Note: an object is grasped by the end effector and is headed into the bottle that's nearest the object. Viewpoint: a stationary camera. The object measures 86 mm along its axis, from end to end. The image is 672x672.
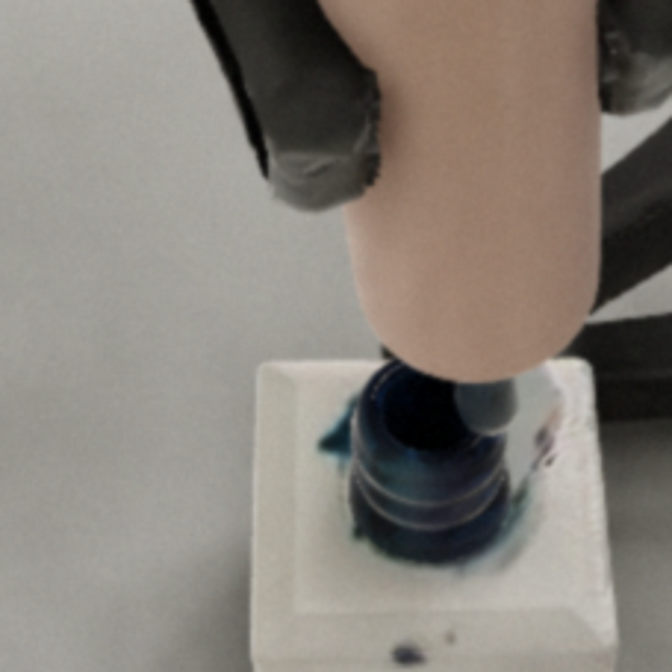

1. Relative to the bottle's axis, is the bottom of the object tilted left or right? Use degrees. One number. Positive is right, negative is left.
+3

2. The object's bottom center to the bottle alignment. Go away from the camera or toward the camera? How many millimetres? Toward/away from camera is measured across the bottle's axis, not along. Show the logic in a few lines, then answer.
Bottom at [489, 413], bottle at [429, 406]
Gap along the axis ≈ 3.3 mm
Pushed straight in, it lands at [488, 437]
Its miss has a component of 29.0 px toward the camera
Scale that way ≈ 10.85 px/mm
Offset = 29.0 / 10.85 = 2.7 mm
Answer: 2.7 mm away

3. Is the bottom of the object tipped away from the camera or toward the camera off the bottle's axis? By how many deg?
13° away

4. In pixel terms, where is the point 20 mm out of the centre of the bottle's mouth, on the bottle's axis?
[431, 243]

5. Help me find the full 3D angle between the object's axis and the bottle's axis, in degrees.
13
